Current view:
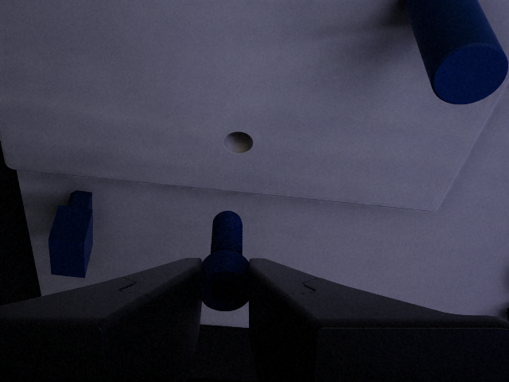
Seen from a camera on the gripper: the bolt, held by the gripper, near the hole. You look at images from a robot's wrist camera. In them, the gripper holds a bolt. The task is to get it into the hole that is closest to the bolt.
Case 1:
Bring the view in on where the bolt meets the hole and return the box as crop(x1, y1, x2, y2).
crop(50, 50, 360, 360)
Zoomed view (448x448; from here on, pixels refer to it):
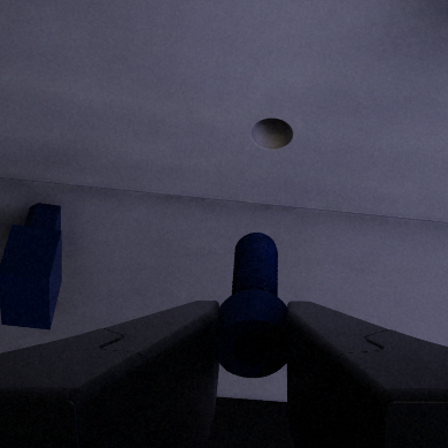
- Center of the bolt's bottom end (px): (256, 250)
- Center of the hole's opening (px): (272, 134)
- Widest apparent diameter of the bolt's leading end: 43 px
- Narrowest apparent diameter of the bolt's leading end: 35 px
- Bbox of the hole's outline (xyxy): [251, 118, 292, 149]
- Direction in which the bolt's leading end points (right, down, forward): [-0.02, -0.52, 0.86]
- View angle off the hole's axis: 42.0°
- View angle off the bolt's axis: 34.2°
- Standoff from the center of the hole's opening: 0.0359 m
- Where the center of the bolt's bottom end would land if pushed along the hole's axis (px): (261, 124)

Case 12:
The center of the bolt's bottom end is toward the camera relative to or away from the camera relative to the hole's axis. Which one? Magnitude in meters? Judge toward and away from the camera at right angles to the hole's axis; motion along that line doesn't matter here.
Toward, 0.0028 m

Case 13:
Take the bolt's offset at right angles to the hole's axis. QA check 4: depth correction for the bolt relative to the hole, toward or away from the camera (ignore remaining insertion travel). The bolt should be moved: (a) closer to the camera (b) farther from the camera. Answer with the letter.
b

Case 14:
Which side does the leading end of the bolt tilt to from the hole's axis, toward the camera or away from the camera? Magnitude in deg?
Away, 15.5°

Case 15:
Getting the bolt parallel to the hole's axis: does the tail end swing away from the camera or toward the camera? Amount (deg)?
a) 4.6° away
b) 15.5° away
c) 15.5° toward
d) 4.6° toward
b
